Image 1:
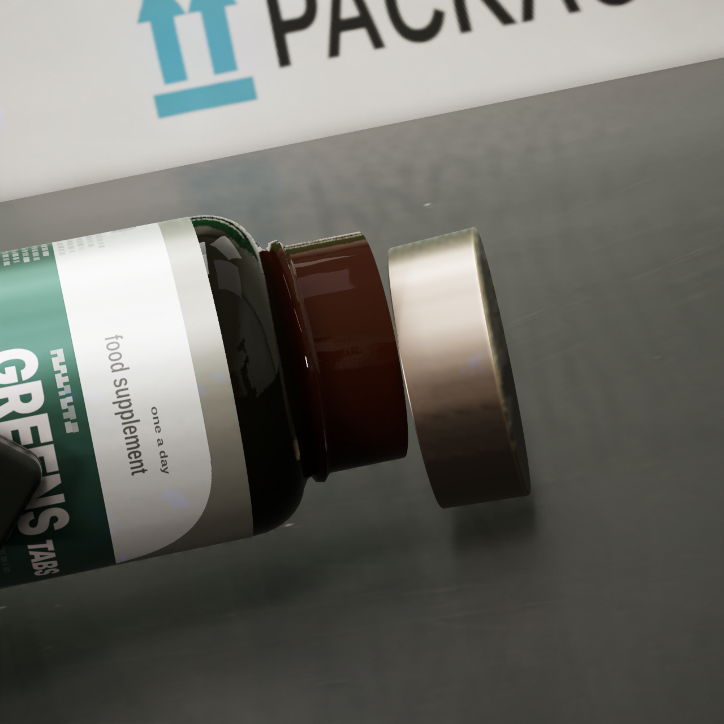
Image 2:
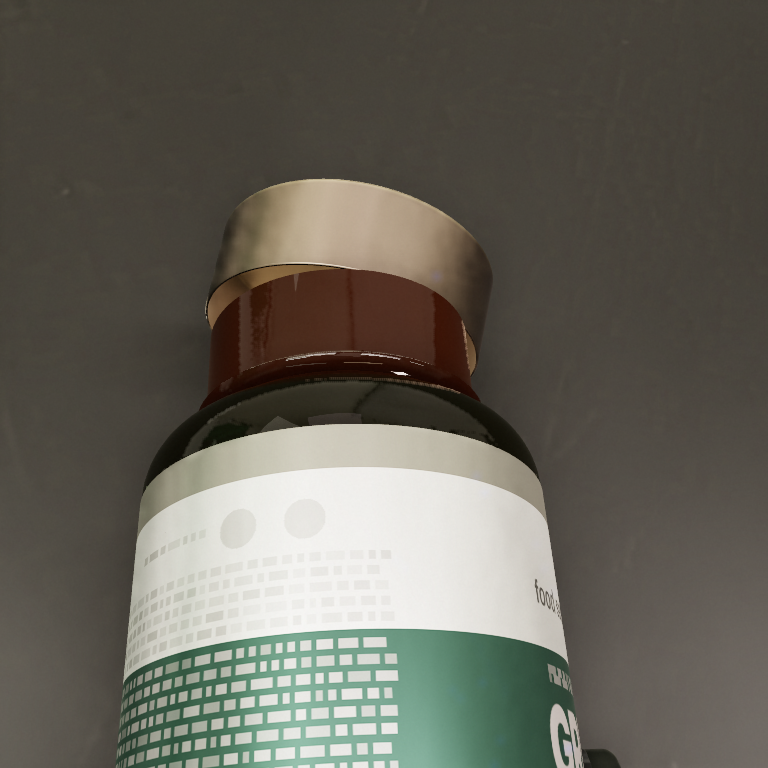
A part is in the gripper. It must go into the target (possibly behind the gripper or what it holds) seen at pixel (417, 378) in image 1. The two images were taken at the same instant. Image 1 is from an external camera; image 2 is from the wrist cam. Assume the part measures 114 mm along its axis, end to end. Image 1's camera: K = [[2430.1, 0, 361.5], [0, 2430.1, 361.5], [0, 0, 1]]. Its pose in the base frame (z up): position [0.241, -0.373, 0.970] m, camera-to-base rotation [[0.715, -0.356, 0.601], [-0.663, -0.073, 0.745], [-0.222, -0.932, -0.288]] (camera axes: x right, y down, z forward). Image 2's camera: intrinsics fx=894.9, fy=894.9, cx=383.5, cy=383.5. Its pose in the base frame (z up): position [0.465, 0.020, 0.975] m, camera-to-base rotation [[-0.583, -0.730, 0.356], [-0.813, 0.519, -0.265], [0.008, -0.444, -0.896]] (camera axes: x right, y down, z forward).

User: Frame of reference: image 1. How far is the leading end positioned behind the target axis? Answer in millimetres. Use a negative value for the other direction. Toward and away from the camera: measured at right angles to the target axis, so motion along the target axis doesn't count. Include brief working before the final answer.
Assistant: Image 1: leading end at (380, 344), target at (417, 378)
Image 2: leading end at (339, 346), target at (341, 342)
Let g be the gap along the axis, d the offset away from image 1's camera, and s the offset downward in image 1
s ≈ -7.9 mm
In image 1 it looks 5.7 mm out along the axis: 1.0 g - 0.09 d = 5.7
In image 2 it looks -0.2 mm across the axis (right is positive): -0.91 d + 0.42 s = -0.2
Solving: g = 5.4 mm, d = -3.4 mm
Answer: -3.4
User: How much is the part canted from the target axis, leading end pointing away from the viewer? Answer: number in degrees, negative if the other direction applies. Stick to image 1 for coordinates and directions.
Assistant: 13
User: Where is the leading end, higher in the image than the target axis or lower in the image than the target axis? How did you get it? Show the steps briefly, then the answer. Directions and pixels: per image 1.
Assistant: Leading end at (380, 344), target at (417, 378)
Gap along the axis ≈ 5.5 mm
Pushed straight in, it lands at (407, 339)
Its miss has a component of 39.9 px toward the top of the picture
Scale that way ≈ 5.07 px/mm
Offset = 39.9 / 5.07 = 7.9 mm
Answer: Higher
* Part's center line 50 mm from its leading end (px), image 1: (130, 394)
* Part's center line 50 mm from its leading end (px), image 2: (346, 625)
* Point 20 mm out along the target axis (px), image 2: (320, 438)
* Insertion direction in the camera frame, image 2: [0.17, -0.88, 0.44]
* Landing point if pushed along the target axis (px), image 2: (345, 320)
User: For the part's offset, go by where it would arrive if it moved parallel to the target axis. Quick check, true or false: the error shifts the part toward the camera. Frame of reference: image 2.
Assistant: True
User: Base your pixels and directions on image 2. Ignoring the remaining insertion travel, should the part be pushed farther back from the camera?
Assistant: Yes.
